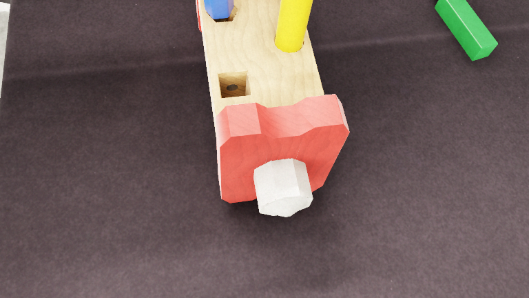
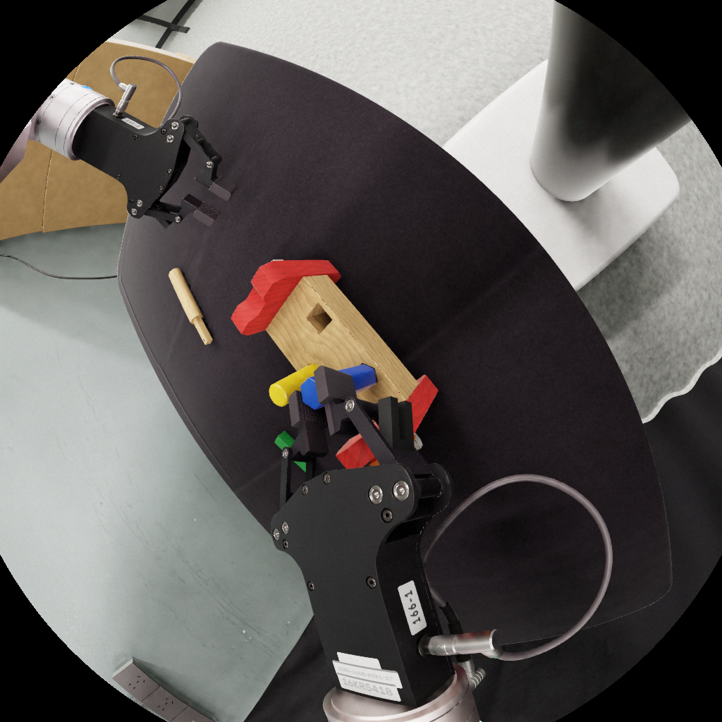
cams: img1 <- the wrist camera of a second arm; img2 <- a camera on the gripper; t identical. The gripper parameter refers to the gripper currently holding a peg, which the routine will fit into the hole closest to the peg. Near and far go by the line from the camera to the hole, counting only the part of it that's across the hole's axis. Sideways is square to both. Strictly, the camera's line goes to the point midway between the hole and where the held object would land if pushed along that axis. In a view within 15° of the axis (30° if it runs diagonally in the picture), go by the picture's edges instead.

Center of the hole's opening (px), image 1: [222, 11]
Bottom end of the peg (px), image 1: [219, 7]
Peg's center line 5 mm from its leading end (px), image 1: [219, 2]
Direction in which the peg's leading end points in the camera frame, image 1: [-0.04, 0.26, 0.96]
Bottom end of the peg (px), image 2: [366, 376]
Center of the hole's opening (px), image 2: [365, 375]
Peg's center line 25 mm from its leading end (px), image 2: [344, 383]
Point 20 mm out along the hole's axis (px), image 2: [351, 387]
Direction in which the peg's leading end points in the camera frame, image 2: [0.52, -0.11, 0.85]
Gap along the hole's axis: 2.2 mm
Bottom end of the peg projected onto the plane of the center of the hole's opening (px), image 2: [367, 375]
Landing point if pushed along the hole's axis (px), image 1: [219, 10]
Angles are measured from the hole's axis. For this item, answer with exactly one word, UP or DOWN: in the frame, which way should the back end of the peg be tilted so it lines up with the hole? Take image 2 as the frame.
DOWN
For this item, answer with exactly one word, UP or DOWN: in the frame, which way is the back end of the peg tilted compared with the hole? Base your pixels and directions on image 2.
UP
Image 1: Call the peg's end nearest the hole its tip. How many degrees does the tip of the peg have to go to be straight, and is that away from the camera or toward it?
10.9°, toward the camera
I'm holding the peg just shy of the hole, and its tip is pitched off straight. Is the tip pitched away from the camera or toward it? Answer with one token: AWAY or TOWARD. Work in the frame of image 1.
AWAY
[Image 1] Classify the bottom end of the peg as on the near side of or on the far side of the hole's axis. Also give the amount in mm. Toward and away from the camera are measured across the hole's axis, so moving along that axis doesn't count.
Far side, 0.5 mm
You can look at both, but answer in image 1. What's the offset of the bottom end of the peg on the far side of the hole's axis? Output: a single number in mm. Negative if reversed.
0.5
